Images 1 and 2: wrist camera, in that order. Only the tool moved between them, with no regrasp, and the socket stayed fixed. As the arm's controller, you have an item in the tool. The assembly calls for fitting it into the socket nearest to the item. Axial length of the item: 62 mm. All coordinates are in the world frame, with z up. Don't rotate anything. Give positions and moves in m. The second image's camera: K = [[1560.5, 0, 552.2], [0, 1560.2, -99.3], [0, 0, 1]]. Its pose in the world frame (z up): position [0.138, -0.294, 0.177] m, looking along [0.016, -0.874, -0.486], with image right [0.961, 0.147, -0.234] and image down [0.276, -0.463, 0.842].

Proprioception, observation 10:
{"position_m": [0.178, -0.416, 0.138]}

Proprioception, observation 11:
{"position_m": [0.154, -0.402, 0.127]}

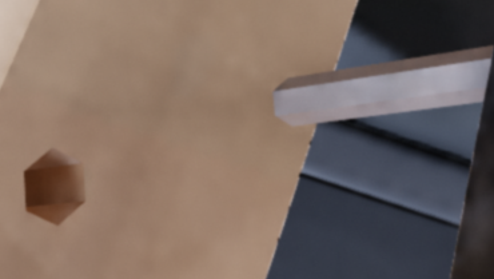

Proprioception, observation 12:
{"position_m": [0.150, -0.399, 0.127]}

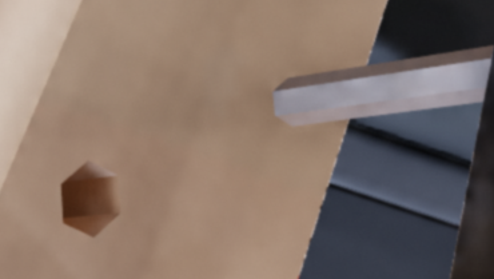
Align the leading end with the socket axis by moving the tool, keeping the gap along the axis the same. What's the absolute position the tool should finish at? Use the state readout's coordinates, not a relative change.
[0.152, -0.400, 0.134]
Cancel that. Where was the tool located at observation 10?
[0.178, -0.416, 0.138]
